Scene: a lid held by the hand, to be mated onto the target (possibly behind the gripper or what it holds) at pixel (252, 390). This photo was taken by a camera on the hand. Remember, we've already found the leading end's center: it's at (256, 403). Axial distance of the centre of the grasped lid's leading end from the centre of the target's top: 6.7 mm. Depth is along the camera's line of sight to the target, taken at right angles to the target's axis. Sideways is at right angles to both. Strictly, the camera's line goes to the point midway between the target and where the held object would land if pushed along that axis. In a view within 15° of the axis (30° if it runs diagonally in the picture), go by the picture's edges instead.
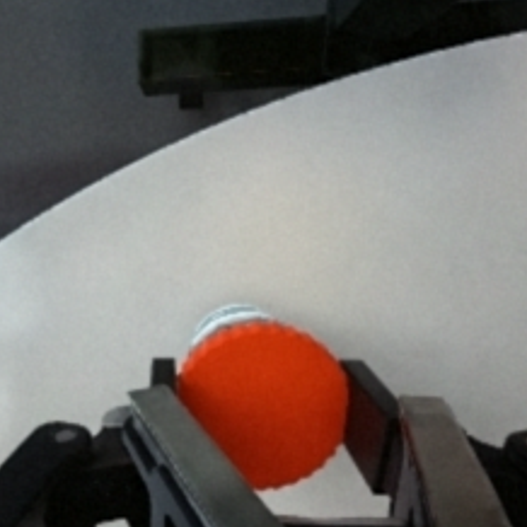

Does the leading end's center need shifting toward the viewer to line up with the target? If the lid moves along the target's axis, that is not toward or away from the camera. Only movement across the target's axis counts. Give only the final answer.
yes
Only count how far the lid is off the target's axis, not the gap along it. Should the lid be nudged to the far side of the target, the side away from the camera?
No
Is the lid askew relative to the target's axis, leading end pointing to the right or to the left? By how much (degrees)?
2° left
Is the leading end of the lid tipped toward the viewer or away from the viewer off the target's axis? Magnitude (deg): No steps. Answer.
6° toward
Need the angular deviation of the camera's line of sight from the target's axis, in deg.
19
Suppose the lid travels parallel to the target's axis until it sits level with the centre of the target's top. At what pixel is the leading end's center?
(253, 396)
